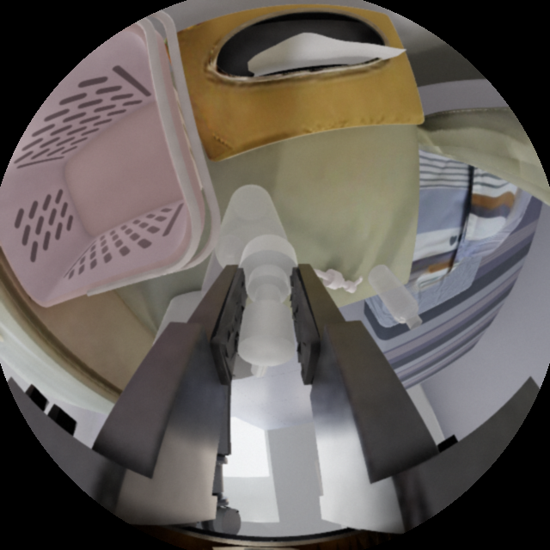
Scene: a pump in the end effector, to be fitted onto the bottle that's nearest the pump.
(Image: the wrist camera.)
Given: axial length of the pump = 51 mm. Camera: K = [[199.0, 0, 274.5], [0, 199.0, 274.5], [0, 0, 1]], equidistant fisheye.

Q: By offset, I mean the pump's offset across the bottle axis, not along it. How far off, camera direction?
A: 9.8 mm too close to the camera.
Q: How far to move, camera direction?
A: 9.8 mm away from the camera.
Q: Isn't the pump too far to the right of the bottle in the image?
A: Yes
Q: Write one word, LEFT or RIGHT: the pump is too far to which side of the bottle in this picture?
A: RIGHT
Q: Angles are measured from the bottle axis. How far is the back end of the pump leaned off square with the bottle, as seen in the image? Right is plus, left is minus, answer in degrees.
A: -7°
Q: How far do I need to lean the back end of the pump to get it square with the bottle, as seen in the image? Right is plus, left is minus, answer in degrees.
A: 7°
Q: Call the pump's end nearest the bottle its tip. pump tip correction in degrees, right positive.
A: -7
